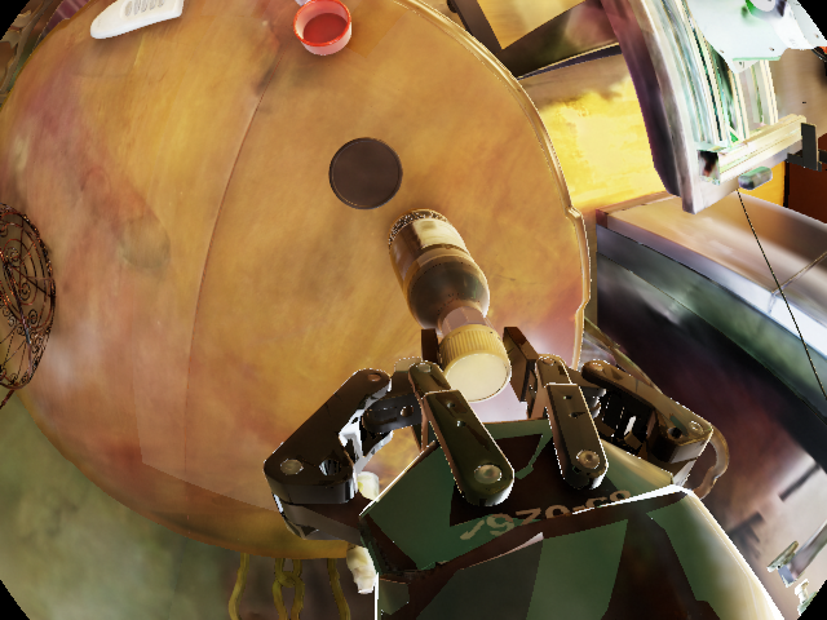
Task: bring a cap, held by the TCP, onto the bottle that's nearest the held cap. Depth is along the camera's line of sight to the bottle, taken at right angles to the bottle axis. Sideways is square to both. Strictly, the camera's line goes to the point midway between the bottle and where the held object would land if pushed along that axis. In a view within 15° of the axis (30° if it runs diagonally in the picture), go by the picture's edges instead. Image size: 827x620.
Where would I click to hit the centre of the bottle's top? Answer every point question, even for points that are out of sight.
[473, 342]
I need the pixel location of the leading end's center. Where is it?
[470, 352]
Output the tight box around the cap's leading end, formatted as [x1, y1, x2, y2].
[436, 324, 502, 378]
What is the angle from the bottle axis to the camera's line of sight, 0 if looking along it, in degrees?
37°
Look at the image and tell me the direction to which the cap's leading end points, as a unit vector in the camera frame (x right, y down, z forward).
[-0.02, -0.51, 0.86]
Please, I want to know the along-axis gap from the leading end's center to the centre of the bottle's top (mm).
9 mm
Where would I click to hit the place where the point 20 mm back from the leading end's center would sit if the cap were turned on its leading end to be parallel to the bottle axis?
[481, 377]
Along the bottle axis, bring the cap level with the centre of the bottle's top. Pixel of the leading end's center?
[465, 342]
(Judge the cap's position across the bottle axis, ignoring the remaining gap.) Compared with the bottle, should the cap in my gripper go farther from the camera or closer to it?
It should go farther from the camera.
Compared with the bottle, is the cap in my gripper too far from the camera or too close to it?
It's too close to the camera.
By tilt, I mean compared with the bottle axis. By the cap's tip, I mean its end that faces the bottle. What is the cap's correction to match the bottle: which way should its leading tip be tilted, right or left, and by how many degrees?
Left, 7 degrees
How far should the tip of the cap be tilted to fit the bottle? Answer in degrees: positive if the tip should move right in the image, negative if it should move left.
-7°
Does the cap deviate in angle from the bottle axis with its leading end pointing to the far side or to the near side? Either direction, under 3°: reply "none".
none
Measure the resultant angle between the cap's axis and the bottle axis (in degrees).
7°
